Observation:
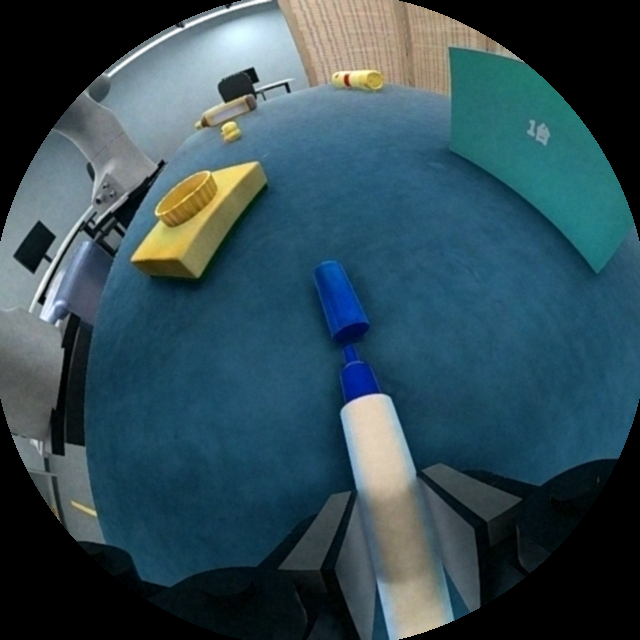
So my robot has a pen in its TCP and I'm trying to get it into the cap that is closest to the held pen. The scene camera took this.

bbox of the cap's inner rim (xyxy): [334, 323, 368, 341]
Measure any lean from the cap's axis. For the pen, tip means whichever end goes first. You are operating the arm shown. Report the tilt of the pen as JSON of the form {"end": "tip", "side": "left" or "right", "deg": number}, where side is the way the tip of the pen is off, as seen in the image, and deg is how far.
{"end": "tip", "side": "right", "deg": 1.6}
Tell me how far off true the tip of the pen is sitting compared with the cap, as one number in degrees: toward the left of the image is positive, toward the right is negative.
-1.6°
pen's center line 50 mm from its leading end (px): [392, 503]
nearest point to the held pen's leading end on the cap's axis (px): [357, 348]
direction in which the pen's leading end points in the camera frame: [-0.14, -0.65, 0.74]
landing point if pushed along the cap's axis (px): [343, 333]
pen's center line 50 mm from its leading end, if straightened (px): [396, 491]
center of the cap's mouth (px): [351, 332]
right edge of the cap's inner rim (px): [368, 326]
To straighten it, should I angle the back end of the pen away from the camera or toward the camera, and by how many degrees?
Away from the camera, 19.6 degrees
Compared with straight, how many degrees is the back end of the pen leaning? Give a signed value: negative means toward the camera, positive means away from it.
-19.6°
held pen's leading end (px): [348, 349]
